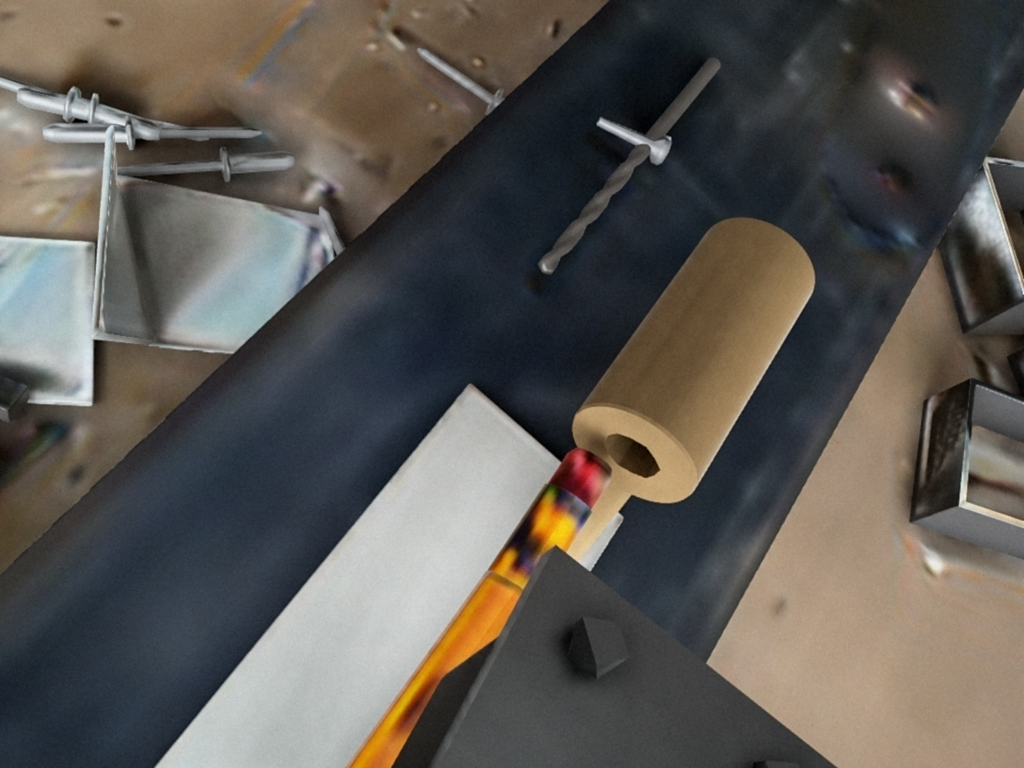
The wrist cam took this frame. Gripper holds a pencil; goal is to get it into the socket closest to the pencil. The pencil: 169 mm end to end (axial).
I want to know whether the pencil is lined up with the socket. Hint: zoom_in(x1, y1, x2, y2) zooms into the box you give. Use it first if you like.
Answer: zoom_in(480, 340, 720, 580)
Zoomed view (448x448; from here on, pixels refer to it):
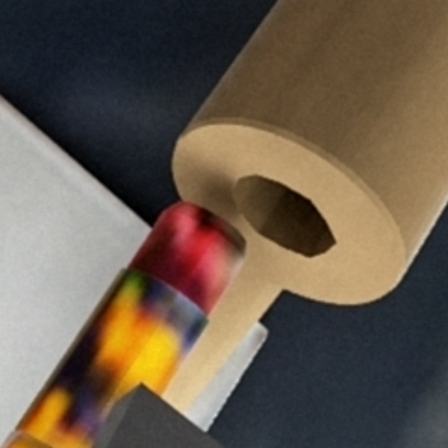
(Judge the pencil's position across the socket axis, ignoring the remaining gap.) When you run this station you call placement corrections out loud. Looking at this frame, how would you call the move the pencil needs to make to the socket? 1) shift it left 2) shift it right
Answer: 2
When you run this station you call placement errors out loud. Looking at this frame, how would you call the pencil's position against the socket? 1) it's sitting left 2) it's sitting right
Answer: 1
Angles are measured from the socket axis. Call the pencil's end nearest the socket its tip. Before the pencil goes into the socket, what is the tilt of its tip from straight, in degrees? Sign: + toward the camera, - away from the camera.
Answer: +13.3°
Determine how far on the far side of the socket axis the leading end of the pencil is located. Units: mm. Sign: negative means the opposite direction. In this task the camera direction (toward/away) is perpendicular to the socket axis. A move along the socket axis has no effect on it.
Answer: 1.5
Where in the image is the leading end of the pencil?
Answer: [214, 222]
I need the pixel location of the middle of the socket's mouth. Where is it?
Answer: [282, 216]
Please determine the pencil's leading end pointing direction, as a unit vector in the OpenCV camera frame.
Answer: [0.57, -0.77, 0.30]
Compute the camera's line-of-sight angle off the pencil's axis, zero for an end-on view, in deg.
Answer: 73.4°
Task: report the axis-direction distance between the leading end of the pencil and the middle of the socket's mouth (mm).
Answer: 3.1 mm
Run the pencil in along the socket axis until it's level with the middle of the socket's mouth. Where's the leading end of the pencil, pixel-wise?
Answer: [233, 195]
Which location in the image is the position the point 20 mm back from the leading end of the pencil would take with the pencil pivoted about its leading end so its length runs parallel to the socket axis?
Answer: [84, 413]
